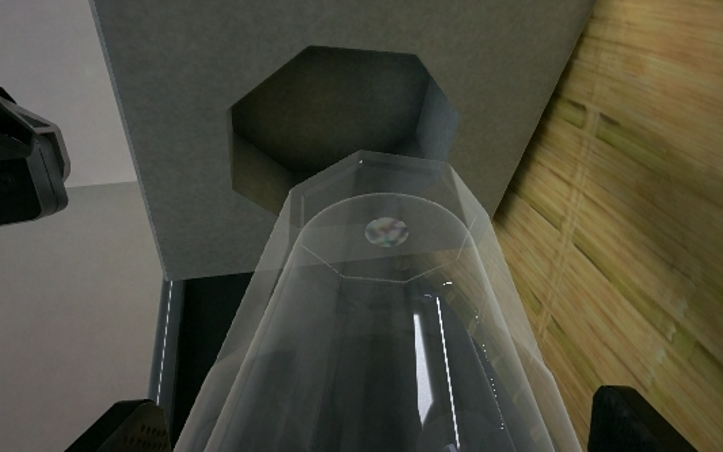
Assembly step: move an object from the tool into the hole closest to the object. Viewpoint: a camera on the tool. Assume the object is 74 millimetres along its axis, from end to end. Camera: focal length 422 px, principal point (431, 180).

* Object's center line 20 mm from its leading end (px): (385, 299)
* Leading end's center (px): (387, 228)

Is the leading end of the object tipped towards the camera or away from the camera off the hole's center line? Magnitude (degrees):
5° away

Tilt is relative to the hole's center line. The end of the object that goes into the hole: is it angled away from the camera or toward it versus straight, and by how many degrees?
Away from the camera, 5°

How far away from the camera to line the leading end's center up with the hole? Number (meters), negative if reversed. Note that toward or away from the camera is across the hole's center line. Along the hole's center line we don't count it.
-0.0102
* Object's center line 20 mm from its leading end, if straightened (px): (409, 298)
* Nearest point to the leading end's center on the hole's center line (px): (365, 205)
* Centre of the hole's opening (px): (350, 152)
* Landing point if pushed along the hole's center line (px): (370, 175)
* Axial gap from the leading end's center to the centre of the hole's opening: 0.0195 m
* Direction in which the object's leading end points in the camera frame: [-0.07, -0.66, 0.75]

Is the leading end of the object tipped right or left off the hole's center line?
Right

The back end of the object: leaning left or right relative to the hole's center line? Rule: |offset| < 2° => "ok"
Left
